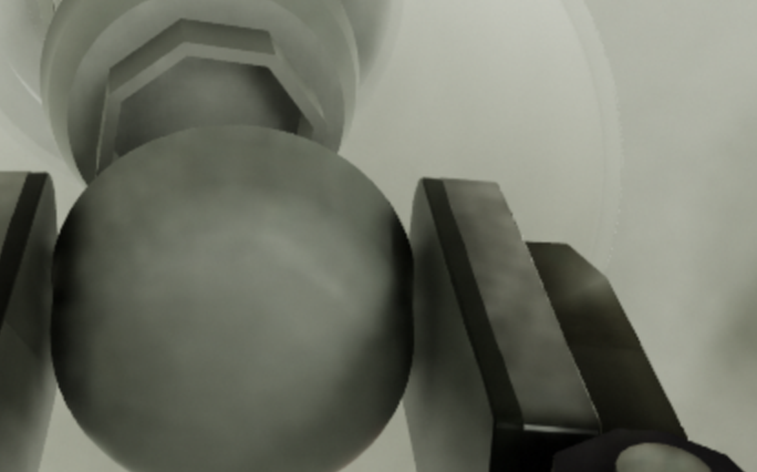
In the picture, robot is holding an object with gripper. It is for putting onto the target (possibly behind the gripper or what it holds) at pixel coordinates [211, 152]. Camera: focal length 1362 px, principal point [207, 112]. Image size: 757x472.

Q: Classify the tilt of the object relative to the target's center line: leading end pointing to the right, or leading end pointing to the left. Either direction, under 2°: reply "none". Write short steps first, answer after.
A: Leading end at [232, 291]
10 mm back along its center line: [231, 357]
If it were straight, that would be at [242, 353]
The difference has a component of 11.6 px to the left
At about 12.76 px/mm, that's 11.6 / 12.76 = 0.9 mm
Its tail end leans asin(0.9 / 10) = 5° that way, so its leading end points to the right
Answer: Right
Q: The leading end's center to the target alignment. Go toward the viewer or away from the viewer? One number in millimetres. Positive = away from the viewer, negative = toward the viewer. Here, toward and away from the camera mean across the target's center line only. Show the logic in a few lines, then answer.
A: Leading end at [232, 291], target at [211, 152]
Gap along the axis ≈ 30.5 mm
Pushed straight on, it lands at [210, 152]
Its miss has a component of 0.4 px away from the viewer
Scale that way ≈ 8.67 px/mm
Offset = 0.4 / 8.67 = 0.0 mm
Answer: 0.0
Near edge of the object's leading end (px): [205, 126]
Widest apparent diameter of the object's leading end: 365 px
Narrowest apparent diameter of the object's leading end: 314 px
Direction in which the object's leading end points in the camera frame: [0.03, -0.40, 0.92]
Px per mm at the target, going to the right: 9.4
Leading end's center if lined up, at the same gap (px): [233, 291]
